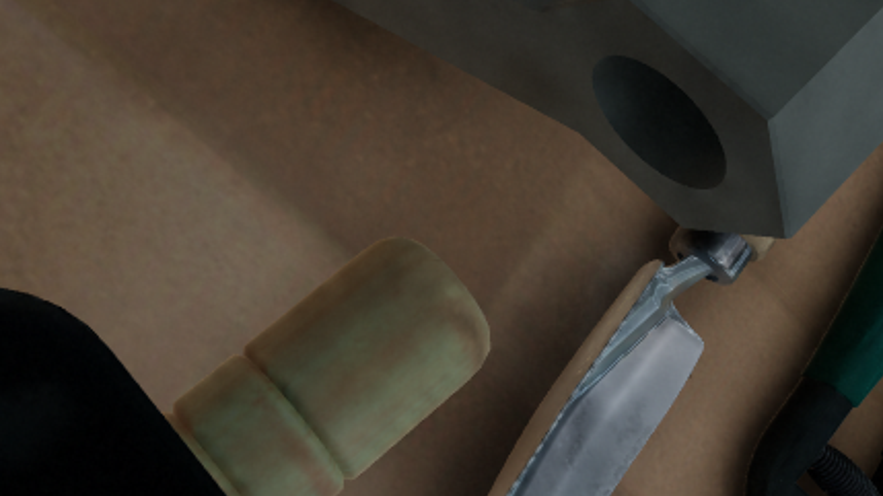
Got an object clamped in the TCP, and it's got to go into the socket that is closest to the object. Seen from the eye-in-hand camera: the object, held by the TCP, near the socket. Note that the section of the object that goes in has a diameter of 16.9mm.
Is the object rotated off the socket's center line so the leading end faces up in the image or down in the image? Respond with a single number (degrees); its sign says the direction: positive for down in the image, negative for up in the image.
4
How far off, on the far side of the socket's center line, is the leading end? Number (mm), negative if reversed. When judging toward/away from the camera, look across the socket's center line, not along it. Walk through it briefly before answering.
Leading end at [451, 285], socket at [656, 123]
Gap along the axis ≈ 27.8 mm
Pushed straight in, it lands at [629, 114]
Its miss has a component of 13.1 px away from the camera
Scale that way ≈ 4.14 px/mm
Offset = 13.1 / 4.14 = 3.2 mm
=> 3.2
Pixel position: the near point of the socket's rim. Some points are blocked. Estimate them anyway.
[687, 95]
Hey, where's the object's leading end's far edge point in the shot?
[439, 297]
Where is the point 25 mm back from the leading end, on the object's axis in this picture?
[259, 445]
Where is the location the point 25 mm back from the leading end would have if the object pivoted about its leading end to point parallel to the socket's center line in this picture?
[270, 458]
